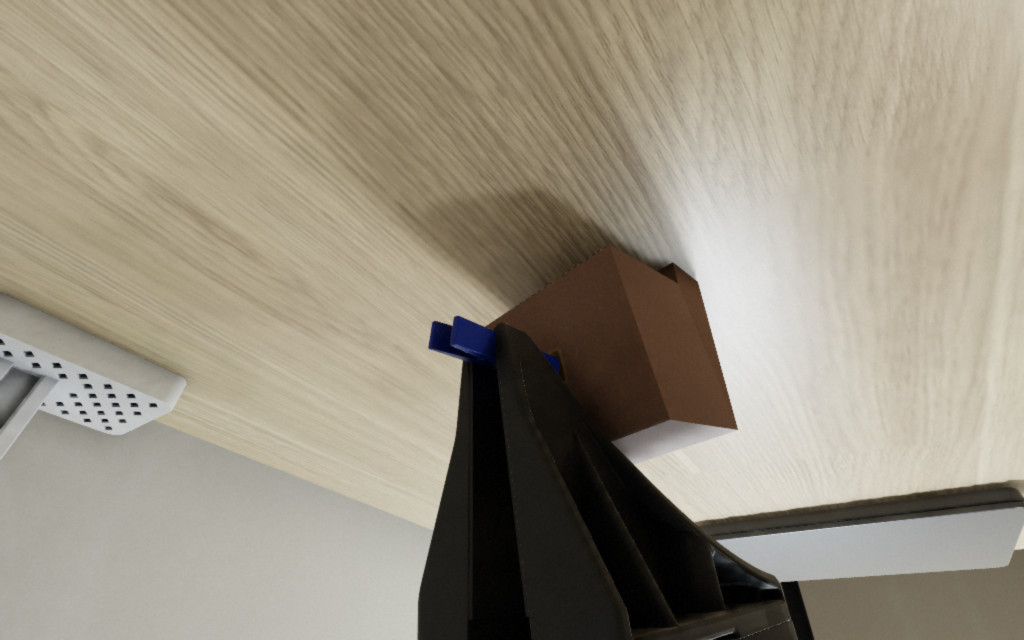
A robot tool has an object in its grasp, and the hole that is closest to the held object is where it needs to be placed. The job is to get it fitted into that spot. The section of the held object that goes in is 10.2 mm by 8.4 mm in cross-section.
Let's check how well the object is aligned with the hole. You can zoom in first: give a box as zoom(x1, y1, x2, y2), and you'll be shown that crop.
zoom(440, 270, 620, 450)
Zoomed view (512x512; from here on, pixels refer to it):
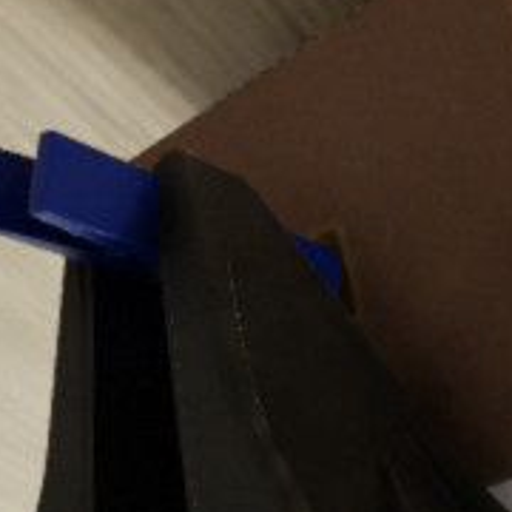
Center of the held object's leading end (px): (307, 289)
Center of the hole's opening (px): (303, 295)
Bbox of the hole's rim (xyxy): [252, 226, 359, 363]
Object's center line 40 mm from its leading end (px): (46, 191)
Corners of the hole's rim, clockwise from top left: (252, 272), (335, 226), (359, 320), (272, 363)
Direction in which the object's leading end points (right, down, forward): [0.66, 0.30, 0.69]
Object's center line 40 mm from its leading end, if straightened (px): (29, 229)
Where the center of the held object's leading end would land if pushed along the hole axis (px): (346, 297)
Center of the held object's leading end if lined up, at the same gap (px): (265, 287)

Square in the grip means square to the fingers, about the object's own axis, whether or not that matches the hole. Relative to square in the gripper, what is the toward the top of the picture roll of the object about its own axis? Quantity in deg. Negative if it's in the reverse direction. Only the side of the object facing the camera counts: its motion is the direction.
-15

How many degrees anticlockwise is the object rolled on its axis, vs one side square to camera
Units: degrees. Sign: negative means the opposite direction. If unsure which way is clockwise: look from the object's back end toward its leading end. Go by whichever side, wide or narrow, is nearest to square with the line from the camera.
20

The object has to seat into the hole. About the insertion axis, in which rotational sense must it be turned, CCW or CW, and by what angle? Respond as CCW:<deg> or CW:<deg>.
CCW:18

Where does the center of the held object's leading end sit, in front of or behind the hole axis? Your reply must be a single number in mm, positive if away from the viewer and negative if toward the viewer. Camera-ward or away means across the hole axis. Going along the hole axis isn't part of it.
-6.5

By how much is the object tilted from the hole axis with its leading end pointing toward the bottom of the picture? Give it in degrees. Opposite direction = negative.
5

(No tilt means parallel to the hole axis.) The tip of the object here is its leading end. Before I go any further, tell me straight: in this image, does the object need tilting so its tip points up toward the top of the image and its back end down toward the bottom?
Yes
